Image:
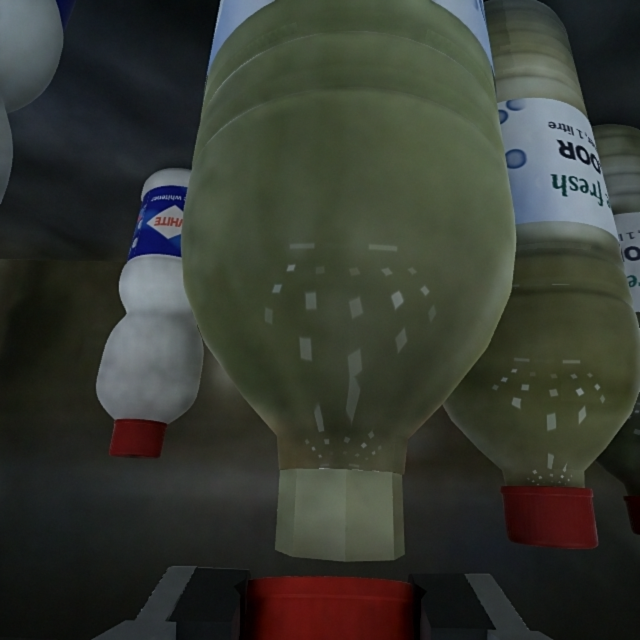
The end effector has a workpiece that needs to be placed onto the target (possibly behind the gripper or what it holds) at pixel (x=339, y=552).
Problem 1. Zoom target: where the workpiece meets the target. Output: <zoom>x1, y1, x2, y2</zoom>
<zoom>180, 330, 490, 640</zoom>
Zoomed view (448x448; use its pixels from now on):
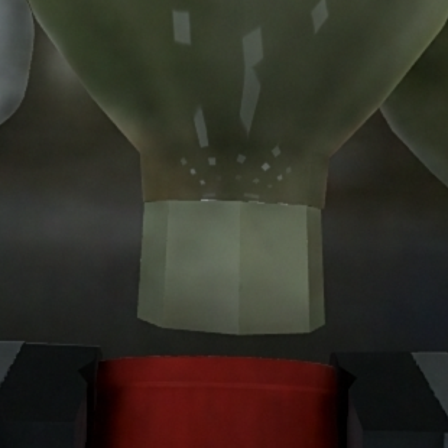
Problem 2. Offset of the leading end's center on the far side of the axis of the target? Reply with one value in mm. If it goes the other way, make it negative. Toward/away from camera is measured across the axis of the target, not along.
-2.5
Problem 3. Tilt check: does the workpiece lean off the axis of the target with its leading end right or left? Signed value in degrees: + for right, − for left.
-1
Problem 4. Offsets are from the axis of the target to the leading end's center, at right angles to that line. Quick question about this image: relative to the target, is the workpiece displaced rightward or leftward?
It's displaced leftward.
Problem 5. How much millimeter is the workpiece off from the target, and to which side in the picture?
1.8 mm to the left
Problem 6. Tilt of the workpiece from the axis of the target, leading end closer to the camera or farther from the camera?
farther
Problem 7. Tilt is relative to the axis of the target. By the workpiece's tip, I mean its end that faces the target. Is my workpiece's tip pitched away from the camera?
Yes.
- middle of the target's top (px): (229, 321)
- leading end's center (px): (215, 366)
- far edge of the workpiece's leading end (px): (216, 374)
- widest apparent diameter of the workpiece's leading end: 242 px
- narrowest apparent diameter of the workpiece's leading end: 19 px
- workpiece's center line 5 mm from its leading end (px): (215, 413)
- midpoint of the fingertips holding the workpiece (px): (214, 395)
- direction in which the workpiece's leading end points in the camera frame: [0.02, -0.82, 0.58]
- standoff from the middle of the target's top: 5.0 mm
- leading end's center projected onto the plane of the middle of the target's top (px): (216, 322)
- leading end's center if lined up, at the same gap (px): (229, 363)
